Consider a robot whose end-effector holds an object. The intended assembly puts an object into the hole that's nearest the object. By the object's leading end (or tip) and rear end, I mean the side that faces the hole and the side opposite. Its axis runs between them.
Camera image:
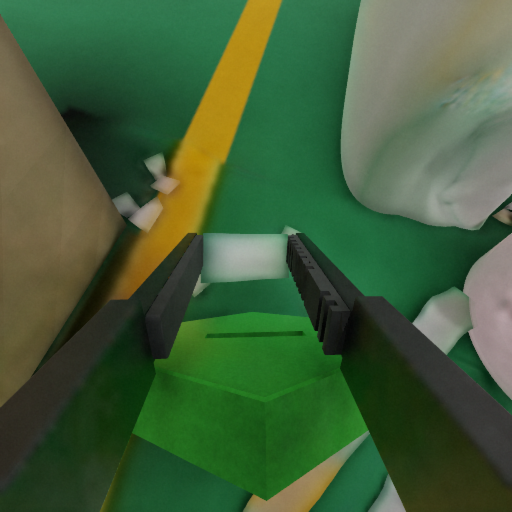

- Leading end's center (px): (246, 281)
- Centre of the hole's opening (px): (255, 334)
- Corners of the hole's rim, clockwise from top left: (207, 333), (302, 330), (306, 335), (204, 338)
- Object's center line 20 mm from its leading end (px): (245, 235)
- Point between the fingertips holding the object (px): (246, 247)
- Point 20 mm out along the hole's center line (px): (254, 286)
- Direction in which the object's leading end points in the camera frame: [0.02, 1.00, -0.06]
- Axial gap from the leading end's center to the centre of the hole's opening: 22 mm
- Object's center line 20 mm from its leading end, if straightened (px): (245, 235)
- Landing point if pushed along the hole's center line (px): (246, 333)
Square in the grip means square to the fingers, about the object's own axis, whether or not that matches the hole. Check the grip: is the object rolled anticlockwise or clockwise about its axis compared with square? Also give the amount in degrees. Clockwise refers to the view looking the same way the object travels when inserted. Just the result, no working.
Anticlockwise, 9°
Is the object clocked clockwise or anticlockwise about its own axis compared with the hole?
Anticlockwise
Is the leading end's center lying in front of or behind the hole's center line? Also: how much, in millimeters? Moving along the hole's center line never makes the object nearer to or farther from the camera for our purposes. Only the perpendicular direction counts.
Behind, 2 mm
